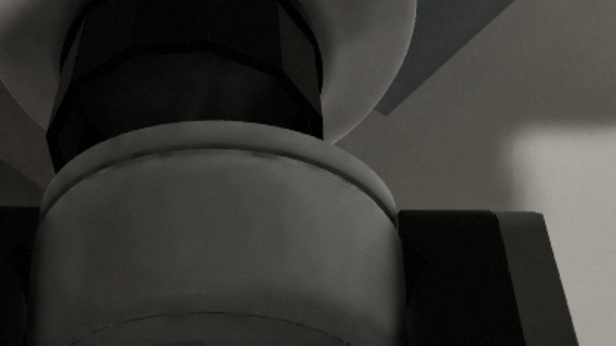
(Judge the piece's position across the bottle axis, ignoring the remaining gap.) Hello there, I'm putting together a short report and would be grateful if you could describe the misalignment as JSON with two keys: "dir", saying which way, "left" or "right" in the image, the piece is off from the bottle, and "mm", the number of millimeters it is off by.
{"dir": "right", "mm": 4}
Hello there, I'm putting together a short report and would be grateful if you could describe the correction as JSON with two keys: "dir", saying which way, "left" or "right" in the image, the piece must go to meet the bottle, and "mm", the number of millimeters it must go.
{"dir": "left", "mm": 4}
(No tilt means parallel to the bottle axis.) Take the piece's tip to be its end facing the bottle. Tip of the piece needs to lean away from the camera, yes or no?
Yes
